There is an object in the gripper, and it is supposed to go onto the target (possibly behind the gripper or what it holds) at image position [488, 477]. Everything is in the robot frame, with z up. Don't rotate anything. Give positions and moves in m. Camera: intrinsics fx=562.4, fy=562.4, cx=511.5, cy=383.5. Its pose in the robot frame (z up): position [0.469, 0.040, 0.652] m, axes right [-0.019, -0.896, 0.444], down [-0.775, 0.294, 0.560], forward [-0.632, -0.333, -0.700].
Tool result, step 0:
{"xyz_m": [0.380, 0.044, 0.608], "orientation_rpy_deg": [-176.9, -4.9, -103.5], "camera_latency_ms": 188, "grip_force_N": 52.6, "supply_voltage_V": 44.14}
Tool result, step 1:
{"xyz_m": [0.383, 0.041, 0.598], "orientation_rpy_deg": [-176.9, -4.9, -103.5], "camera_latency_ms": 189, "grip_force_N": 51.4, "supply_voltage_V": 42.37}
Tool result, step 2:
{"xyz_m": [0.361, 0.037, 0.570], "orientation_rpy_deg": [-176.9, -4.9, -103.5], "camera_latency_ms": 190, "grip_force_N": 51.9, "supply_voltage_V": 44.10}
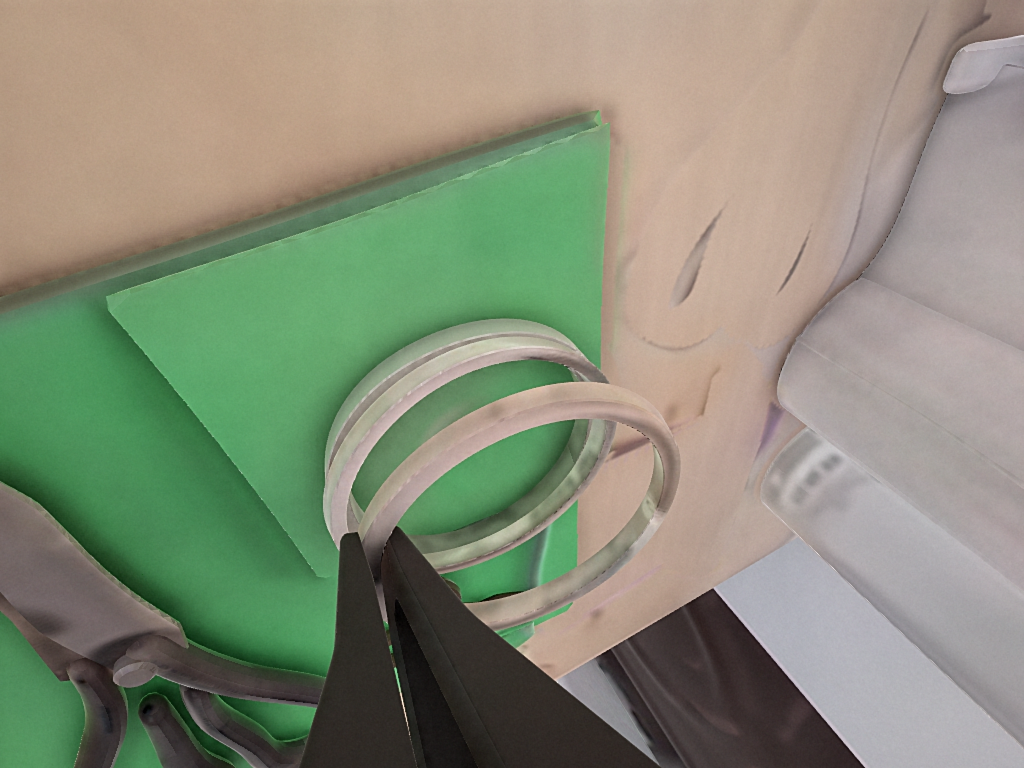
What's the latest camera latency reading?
190 ms
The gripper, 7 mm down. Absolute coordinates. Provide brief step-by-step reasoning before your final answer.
Now at [0.361, 0.037, 0.570]
Move by [0.000, 0.000, -0.007]
x: 0.361 + 0.000 = 0.361
y: 0.037 + 0.000 = 0.037
z: 0.570 - 0.007 = 0.563
So: [0.361, 0.037, 0.563]
